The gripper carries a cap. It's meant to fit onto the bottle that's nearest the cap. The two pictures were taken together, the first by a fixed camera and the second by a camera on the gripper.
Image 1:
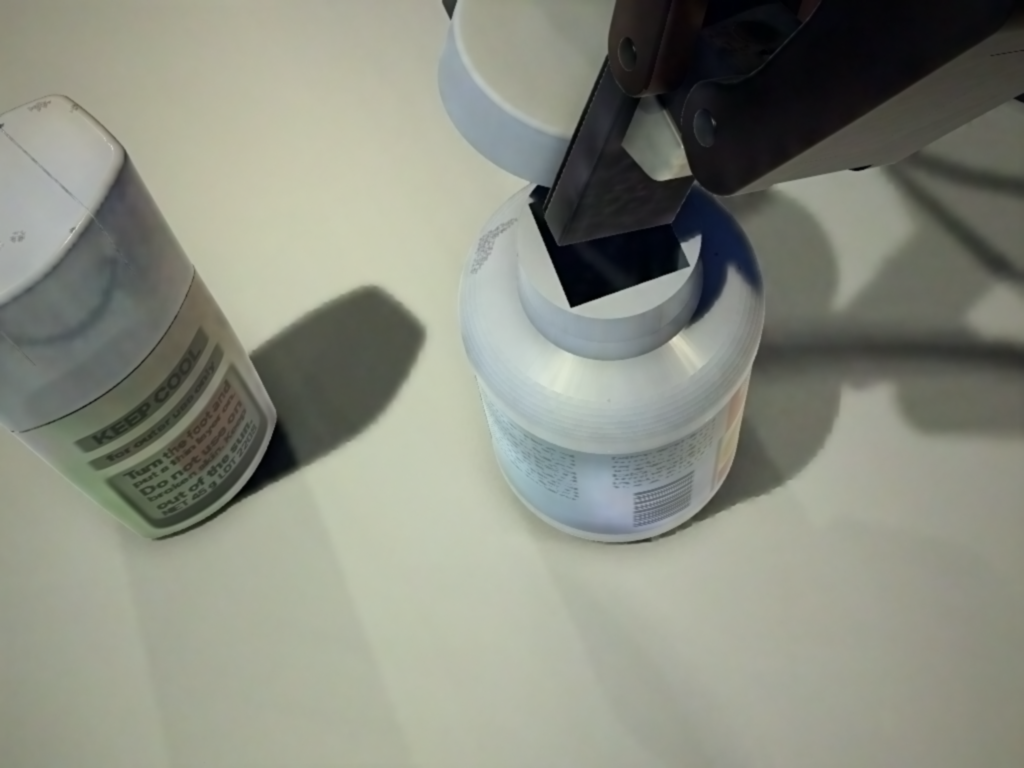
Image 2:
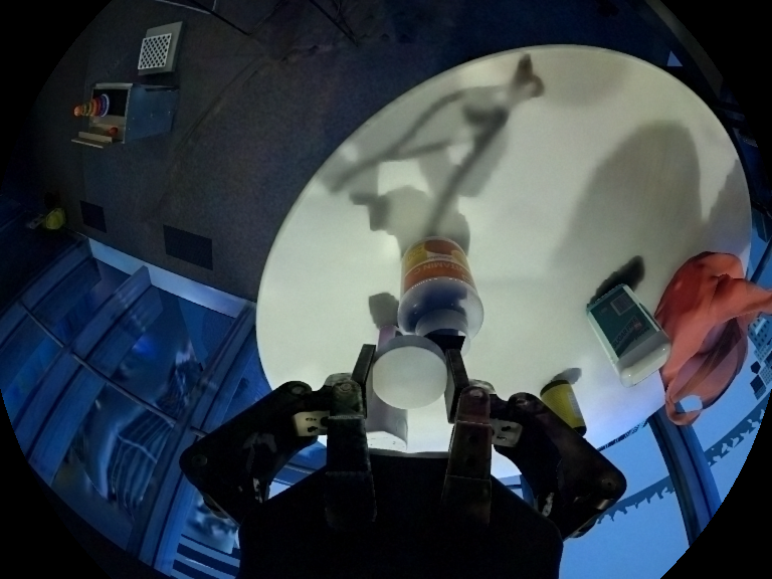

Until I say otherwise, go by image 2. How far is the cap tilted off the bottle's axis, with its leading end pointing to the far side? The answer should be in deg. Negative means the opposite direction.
21
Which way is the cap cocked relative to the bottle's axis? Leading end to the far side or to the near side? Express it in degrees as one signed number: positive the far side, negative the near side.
21
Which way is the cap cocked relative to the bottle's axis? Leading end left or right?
left
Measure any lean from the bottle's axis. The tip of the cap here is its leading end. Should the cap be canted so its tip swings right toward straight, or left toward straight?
Right
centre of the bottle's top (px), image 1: (608, 234)
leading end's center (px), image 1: (556, 93)
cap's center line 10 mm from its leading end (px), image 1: (573, 51)
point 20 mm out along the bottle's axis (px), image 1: (605, 172)
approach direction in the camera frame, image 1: [0.08, 0.38, 0.92]
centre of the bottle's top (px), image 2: (444, 347)
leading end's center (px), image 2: (409, 367)
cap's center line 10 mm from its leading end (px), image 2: (409, 377)
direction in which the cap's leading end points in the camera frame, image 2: [0.09, -0.26, 0.96]
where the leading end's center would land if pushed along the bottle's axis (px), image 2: (410, 346)
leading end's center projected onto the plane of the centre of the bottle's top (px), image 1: (560, 143)
